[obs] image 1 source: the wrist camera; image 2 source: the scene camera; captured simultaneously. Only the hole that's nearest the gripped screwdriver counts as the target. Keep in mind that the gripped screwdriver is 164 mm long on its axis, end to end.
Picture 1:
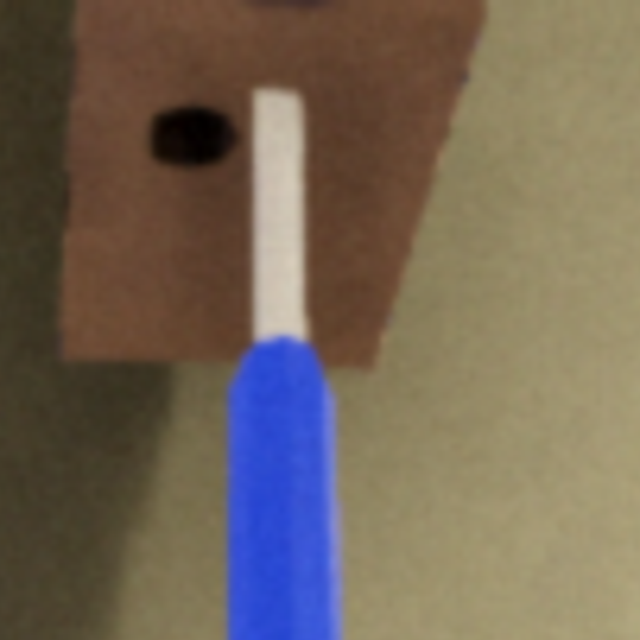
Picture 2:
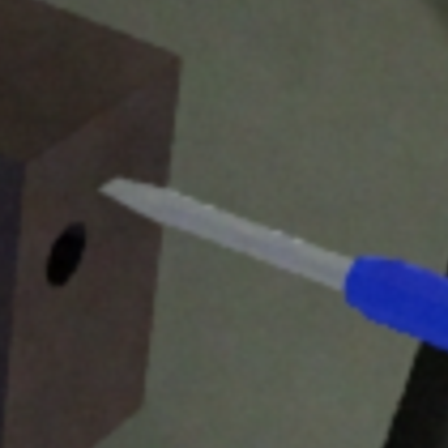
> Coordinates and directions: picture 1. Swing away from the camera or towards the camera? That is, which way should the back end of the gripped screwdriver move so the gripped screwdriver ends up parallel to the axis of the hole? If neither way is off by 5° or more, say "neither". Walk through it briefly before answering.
Leading end at (277, 91)
30 mm back along its center line: (281, 394)
If it were straight, that would be at (286, 409)
The difference has a component of 14.9 px towards the camera
At about 9.76 px/mm, that's 14.9 / 9.76 = 1.5 mm
Its back end leans asin(1.5 / 30) = 3° that way, so its leading end points away from the camera
Final answer: neither
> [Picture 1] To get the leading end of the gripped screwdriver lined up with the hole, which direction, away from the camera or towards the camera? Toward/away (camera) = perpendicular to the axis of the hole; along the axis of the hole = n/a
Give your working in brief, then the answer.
Picture 1: leading end at (277, 91), hole at (189, 137)
Picture 2: leading end at (107, 183), hole at (66, 255)
Let g be the gap along the axis, d the offset away from picture 1's camera, and s the offset to the right in picture 1
s ≈ 6.0 mm
In picture 1 it looks -3.4 mm out along the axis: 0.69 g + 0.73 d - 0.02 s = -3.4
In picture 2 it looks -7.7 mm across the axis (down is positive): 0.73 d - 0.69 s = -7.7
Solving: g = 0.4 mm, d = -4.9 mm
Final answer: away
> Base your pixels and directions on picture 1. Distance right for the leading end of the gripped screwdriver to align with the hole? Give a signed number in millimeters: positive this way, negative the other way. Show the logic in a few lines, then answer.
Leading end at (277, 91), hole at (189, 137)
Gap along the axis ≈ 0.4 mm
Pushed straight in, it lands at (277, 88)
Its miss has a component of 87.8 px right
Scale that way ≈ 14.68 px/mm
Offset = 87.8 / 14.68 = 6.0 mm
Final answer: -6.0
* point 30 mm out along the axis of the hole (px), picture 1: (187, 452)
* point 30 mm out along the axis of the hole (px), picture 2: (343, 376)
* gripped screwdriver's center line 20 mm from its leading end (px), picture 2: (289, 253)
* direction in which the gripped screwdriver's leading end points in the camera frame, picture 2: [-0.85, -0.32, 0.42]
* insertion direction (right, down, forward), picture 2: [-0.85, -0.36, 0.38]
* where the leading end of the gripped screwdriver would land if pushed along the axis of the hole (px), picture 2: (103, 182)
